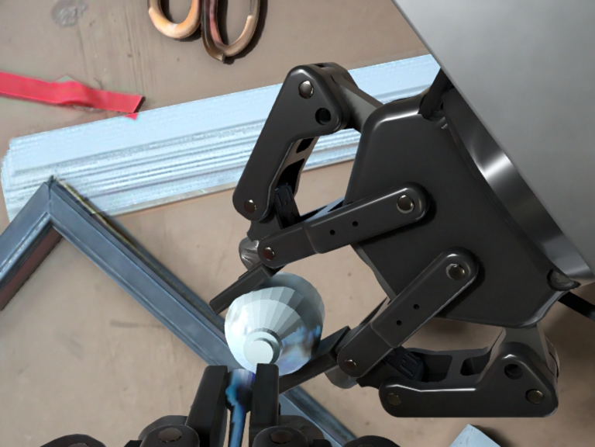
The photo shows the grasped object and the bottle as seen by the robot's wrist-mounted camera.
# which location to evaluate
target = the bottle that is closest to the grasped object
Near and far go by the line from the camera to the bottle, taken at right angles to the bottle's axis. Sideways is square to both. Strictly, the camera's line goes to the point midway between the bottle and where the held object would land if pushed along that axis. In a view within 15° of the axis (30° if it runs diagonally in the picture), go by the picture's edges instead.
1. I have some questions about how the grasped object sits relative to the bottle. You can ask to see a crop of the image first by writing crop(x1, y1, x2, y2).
crop(190, 297, 340, 447)
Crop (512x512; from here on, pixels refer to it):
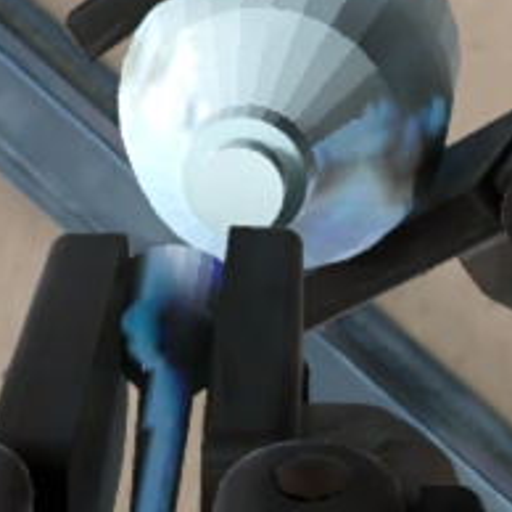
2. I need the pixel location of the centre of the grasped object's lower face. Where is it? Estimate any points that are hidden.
(177, 300)
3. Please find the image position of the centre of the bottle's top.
(238, 192)
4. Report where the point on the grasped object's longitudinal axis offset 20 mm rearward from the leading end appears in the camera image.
(152, 480)
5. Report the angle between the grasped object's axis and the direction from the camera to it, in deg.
43.9 deg
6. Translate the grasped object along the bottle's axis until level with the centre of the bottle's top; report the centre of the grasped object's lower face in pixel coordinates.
(201, 248)
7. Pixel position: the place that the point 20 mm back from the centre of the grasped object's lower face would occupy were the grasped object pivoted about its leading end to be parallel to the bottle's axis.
(135, 387)
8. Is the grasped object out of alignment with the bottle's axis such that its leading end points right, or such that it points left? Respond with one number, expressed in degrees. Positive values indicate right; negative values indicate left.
-12.6
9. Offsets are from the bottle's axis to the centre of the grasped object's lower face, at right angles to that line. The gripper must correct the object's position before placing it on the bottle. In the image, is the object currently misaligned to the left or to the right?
To the left
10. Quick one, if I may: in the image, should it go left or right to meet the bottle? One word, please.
right
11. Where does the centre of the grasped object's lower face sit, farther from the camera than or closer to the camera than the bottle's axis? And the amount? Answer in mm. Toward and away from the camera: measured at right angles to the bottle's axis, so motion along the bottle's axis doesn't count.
farther, 6.7 mm
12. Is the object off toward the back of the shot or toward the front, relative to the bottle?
Toward the back
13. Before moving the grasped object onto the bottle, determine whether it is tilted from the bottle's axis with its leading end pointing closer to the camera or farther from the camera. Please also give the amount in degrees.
closer, 21.2 deg
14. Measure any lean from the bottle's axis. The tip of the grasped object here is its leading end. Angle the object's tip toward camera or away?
away
